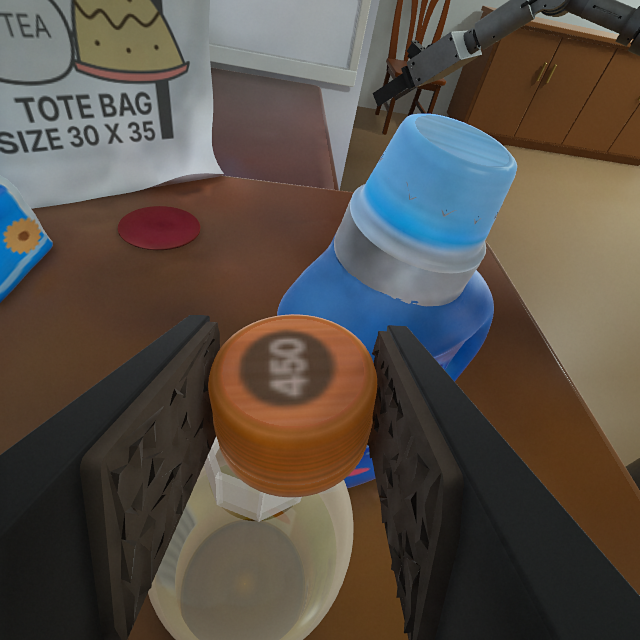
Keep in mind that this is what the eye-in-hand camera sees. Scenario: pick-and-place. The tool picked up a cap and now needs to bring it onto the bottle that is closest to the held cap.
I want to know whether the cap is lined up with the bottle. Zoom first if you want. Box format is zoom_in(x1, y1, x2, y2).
zoom_in(130, 310, 410, 590)
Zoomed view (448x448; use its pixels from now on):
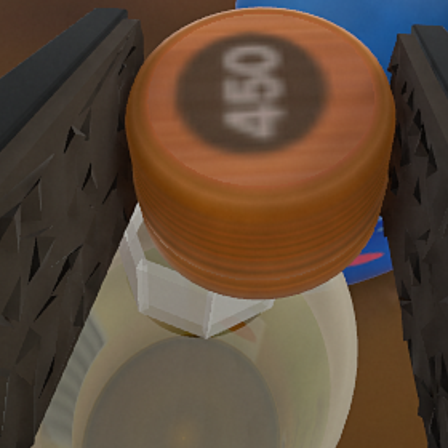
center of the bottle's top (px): [213, 198]
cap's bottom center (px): [262, 181]
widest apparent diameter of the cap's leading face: 241 px
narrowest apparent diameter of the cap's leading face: 209 px
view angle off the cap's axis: 33°
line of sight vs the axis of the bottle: 28°
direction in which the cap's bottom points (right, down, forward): [-0.04, 0.74, 0.67]
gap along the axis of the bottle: 5 mm
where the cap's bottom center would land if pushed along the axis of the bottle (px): [258, 200]
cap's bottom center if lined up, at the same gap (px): [215, 179]
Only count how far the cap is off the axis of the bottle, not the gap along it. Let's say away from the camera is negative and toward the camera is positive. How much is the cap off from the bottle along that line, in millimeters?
-1 mm
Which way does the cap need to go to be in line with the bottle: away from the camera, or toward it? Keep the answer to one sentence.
It needs to go toward the camera.
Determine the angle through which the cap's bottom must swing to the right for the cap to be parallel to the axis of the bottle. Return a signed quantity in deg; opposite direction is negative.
-7
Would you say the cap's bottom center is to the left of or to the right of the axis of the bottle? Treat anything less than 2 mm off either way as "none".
right
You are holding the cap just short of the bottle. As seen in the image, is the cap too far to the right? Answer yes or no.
Yes
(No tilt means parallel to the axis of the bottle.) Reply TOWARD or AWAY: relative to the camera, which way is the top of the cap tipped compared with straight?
AWAY
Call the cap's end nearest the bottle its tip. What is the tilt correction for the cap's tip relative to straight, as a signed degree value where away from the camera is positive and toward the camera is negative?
+2°
